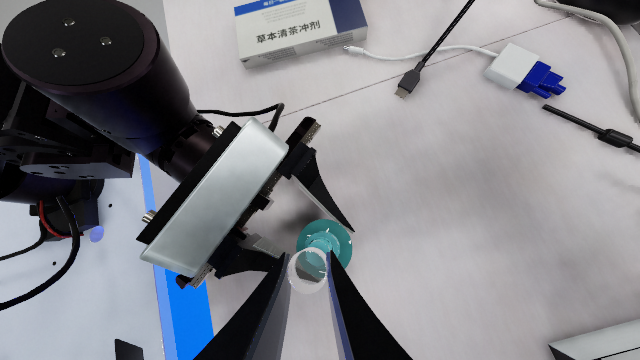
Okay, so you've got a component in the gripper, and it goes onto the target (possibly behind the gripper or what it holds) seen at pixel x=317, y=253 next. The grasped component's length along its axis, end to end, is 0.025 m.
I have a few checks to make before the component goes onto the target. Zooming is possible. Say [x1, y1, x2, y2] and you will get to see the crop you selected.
[260, 210, 360, 310]
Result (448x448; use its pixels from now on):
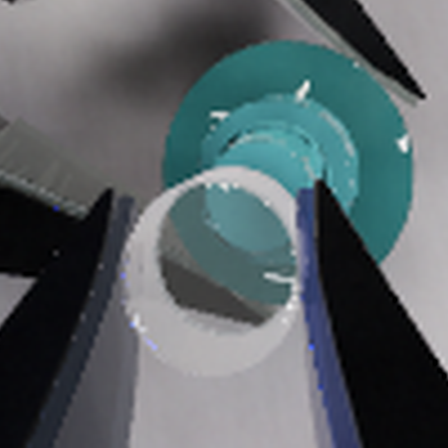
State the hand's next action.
Swing the component's back end 3 deg to the left and 3 deg toward the bottom of the picture, pivoting on its leading end. Move the component 3 mm to the right and 6 mm toward the top of the picture. Then guide it straight on.
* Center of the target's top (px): (257, 196)
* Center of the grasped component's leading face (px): (231, 249)
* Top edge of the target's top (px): (258, 139)
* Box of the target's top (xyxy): [204, 139, 311, 254]
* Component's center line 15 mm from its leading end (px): (220, 263)
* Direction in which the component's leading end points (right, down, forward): [0.05, 0.29, 0.96]
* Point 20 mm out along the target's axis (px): (236, 216)
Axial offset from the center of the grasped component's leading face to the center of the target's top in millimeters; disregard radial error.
Can't tell exactly when looking along the axis: probably 0 to 5 mm. A look from the side would help.
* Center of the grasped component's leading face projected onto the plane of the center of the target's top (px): (233, 247)
